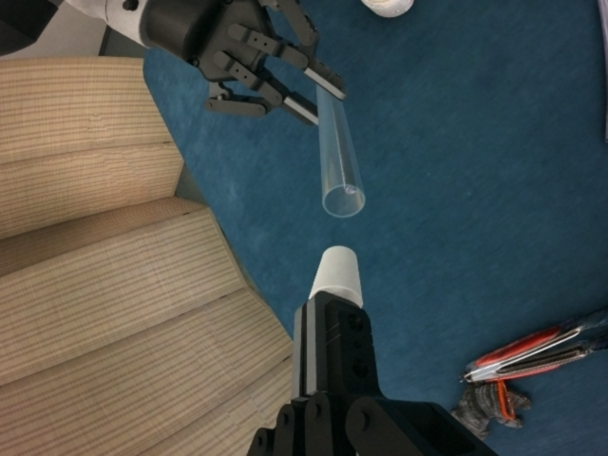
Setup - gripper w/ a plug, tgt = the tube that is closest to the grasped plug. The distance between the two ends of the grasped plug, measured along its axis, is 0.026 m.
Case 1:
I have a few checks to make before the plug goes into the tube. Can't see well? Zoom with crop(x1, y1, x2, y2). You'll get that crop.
crop(270, 170, 430, 330)
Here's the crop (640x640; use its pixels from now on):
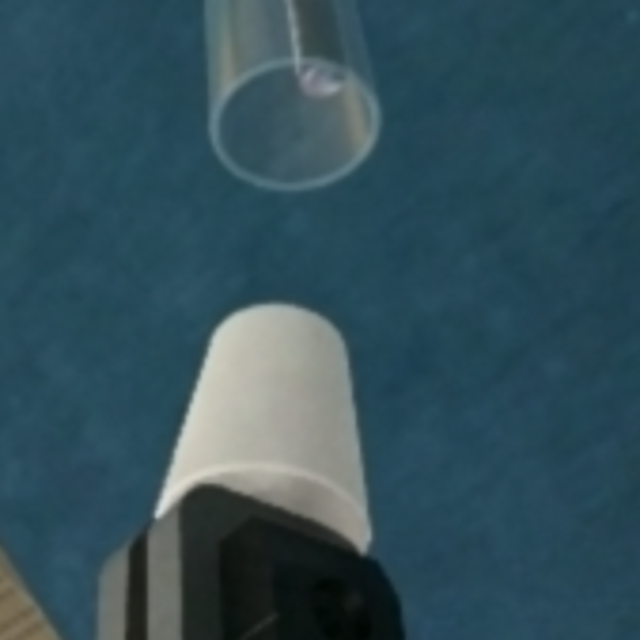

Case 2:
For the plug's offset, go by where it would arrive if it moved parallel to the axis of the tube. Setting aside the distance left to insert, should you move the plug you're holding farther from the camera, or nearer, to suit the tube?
Nearer

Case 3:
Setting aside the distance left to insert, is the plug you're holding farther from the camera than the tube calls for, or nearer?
Farther

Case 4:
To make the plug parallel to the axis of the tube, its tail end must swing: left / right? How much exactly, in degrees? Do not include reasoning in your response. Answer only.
Right, 6°

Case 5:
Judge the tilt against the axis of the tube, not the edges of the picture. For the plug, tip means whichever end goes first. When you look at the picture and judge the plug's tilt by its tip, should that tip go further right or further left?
The tip should go further left.

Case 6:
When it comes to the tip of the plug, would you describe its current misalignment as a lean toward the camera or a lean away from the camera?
Away

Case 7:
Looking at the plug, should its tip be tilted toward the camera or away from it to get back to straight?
toward
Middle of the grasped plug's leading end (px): (278, 350)
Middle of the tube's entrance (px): (296, 128)
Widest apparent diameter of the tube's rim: 151 px
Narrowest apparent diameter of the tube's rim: 117 px
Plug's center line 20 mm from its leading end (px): (266, 491)
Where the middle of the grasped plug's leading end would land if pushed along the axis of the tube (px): (265, 184)
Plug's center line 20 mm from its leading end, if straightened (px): (289, 502)
